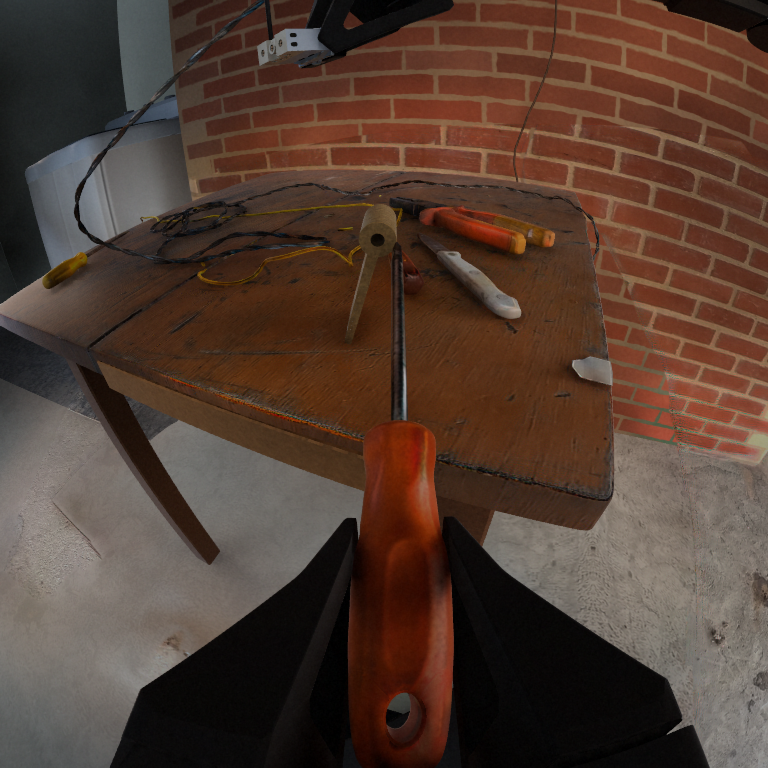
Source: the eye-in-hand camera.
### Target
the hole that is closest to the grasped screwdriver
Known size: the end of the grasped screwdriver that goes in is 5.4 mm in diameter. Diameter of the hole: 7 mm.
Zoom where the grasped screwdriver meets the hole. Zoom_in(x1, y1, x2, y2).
zoom_in(350, 190, 450, 290)
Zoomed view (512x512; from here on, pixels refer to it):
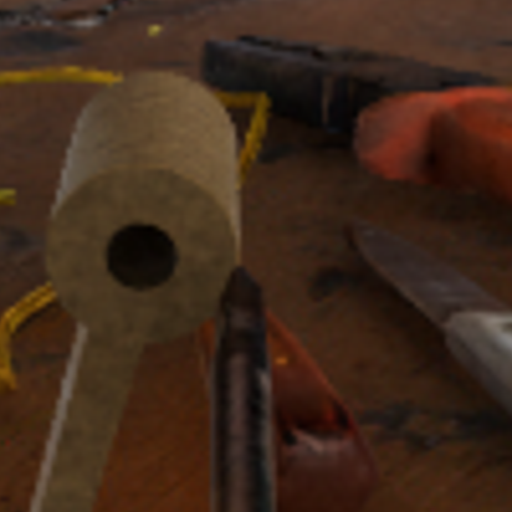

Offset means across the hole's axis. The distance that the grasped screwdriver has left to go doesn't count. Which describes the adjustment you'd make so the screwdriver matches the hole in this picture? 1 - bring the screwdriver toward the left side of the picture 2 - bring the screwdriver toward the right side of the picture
1

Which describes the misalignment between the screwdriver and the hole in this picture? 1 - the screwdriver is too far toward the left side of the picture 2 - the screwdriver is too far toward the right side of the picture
2

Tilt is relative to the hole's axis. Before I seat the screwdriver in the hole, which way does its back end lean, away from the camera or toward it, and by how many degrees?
Away from the camera, by 13 degrees.

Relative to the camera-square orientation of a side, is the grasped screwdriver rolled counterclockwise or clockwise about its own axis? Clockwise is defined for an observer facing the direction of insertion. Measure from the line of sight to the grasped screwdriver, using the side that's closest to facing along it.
Clockwise
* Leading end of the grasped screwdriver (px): (238, 268)
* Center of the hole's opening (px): (141, 256)
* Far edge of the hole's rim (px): (139, 290)
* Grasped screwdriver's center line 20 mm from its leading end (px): (241, 388)
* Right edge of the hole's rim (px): (177, 258)
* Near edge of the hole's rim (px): (142, 222)
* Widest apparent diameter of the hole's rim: 73 px
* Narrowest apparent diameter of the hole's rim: 67 px
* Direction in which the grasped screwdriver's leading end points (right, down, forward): [0.01, -0.79, 0.61]
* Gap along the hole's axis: 3.8 mm
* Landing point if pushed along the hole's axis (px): (238, 256)
